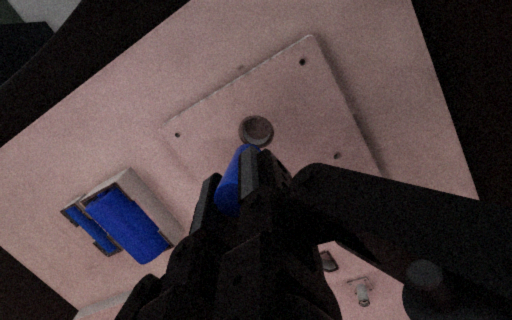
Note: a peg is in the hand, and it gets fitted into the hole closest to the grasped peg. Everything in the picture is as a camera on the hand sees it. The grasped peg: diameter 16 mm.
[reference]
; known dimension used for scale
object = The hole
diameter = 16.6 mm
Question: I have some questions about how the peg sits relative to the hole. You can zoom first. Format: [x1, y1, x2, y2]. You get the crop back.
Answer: [160, 90, 340, 270]
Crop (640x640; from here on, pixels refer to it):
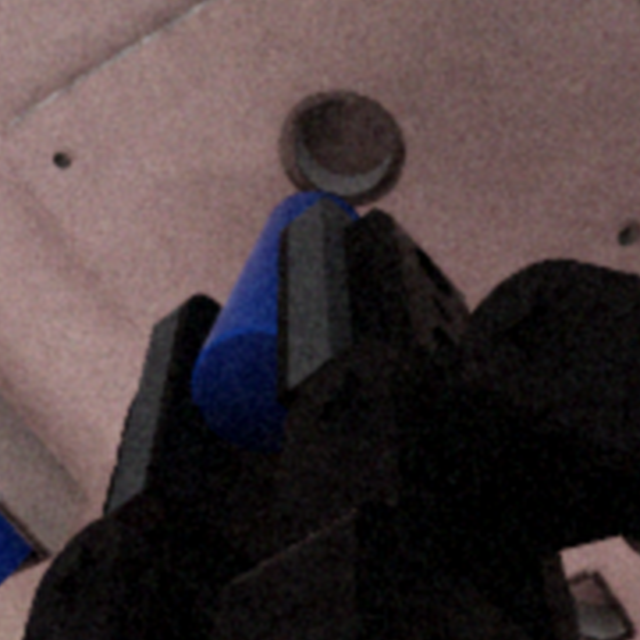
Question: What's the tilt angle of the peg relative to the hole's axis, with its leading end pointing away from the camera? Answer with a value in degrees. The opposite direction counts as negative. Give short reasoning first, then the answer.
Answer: Leading end at [315, 238]
30 mm back along its center line: [287, 320]
If it were straight, that would be at [282, 346]
The difference has a component of 25.5 px nearer to the camera
At about 6.5 px/mm, that's 25.5 / 6.5 = 3.9 mm
Its tail end leans asin(3.9 / 30) = 7° that way, so its leading end points further from the camera
Answer: +7
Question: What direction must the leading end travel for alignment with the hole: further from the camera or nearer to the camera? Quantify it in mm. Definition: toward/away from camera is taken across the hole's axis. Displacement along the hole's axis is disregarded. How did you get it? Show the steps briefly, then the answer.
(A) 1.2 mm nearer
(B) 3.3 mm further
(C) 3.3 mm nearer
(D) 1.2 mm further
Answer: Leading end at [315, 238], hole at [342, 152]
Gap along the axis ≈ 26.7 mm
Pushed straight in, it lands at [337, 169]
Its miss has a component of 17.3 px further from the camera
Scale that way ≈ 5.2 px/mm
Offset = 17.3 / 5.2 = 3.3 mm
Answer: C
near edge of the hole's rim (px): [355, 108]
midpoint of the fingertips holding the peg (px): [291, 337]
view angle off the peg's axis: 21°
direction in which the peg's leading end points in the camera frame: [0.10, -0.35, 0.93]
